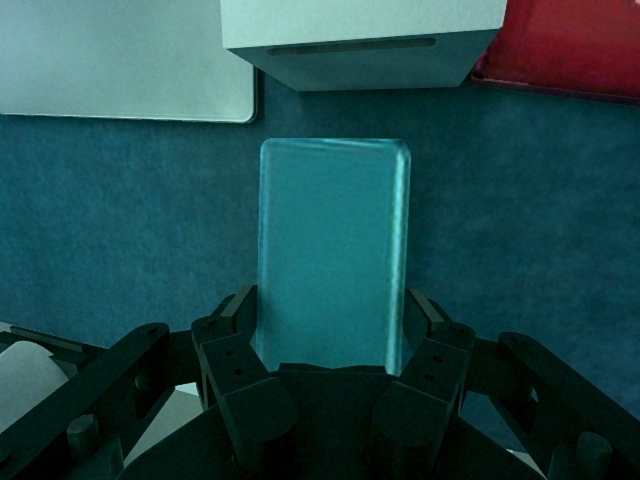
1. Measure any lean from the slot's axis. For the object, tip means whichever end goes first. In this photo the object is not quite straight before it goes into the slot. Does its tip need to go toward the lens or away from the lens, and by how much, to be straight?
Toward the lens, 12°

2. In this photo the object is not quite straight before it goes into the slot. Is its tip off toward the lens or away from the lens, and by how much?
Away from the lens, 12°

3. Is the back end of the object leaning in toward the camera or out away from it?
toward

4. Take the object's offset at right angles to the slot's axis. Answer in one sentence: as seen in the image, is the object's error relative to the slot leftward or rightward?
Its error is leftward.

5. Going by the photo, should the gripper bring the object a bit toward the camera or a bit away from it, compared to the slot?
A bit toward the camera, 2 mm.

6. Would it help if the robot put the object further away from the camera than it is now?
No

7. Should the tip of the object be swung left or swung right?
It should be swung right.

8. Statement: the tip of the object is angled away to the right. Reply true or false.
false
